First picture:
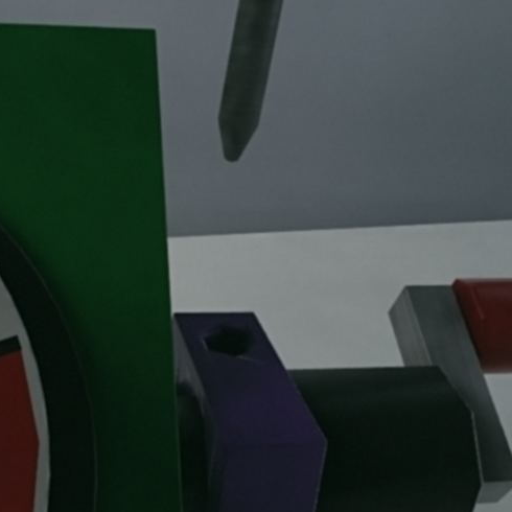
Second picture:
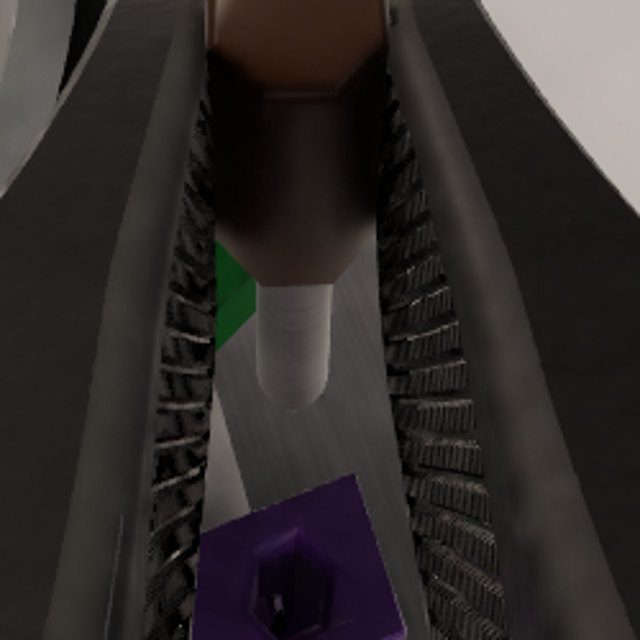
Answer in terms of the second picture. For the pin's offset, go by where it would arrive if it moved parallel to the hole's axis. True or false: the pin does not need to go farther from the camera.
True

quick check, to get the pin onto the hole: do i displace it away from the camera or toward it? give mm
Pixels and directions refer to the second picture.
toward the camera, 2.8 mm

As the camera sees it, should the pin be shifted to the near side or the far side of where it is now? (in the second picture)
the near side

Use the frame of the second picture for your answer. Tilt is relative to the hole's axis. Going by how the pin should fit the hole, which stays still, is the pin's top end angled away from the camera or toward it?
The top end is angled 4 degrees toward the camera.
